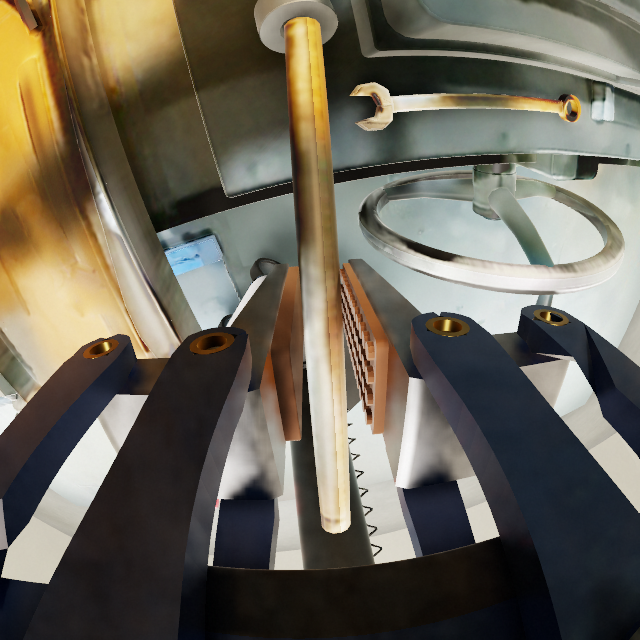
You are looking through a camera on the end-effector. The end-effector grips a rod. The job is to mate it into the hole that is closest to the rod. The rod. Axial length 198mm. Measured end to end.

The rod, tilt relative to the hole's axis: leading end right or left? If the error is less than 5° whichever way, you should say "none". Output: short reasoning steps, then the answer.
Leading end at (302, 27)
50 mm back along its center line: (310, 146)
If it were straight, that would be at (337, 133)
The difference has a component of 30.5 px left
At about 3.29 px/mm, that's 30.5 / 3.29 = 9.3 mm
Its back end leans asin(9.3 / 50) = 11° that way, so its leading end points right
So: right
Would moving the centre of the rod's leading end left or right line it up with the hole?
left
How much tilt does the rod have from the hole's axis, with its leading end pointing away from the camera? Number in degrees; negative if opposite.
-7
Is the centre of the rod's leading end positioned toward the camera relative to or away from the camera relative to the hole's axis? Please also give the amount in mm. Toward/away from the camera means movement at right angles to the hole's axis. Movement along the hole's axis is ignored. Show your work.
Leading end at (302, 27), hole at (299, 29)
Gap along the axis ≈ 4.1 mm
Pushed straight in, it lands at (299, 21)
Its miss has a component of 7.4 px toward the camera
Scale that way ≈ 1.78 px/mm
Offset = 7.4 / 1.78 = 4.2 mm
So: toward, 4.2 mm
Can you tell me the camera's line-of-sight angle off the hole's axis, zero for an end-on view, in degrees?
43°
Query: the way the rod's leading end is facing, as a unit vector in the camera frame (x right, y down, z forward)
[-0.07, -0.97, -0.22]
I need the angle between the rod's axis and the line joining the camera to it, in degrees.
50°
